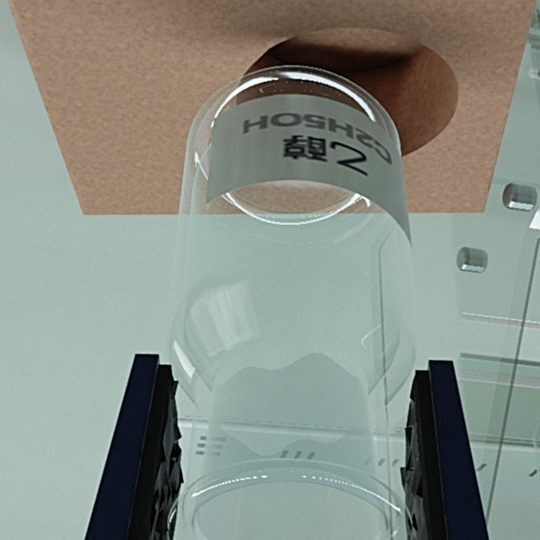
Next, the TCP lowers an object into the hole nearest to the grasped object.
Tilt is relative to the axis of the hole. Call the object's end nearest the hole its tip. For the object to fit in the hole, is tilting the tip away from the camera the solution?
No
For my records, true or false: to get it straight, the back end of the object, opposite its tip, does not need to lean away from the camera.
False
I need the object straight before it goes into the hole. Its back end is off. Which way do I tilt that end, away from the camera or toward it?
Away from the camera.
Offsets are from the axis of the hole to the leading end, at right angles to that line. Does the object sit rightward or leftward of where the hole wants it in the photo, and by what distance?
Leftward, 11.0 mm
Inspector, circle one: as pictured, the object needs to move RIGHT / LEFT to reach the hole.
Right
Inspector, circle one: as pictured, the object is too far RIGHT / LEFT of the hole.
Left
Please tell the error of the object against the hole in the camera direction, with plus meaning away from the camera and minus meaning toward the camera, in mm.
+8.0 mm
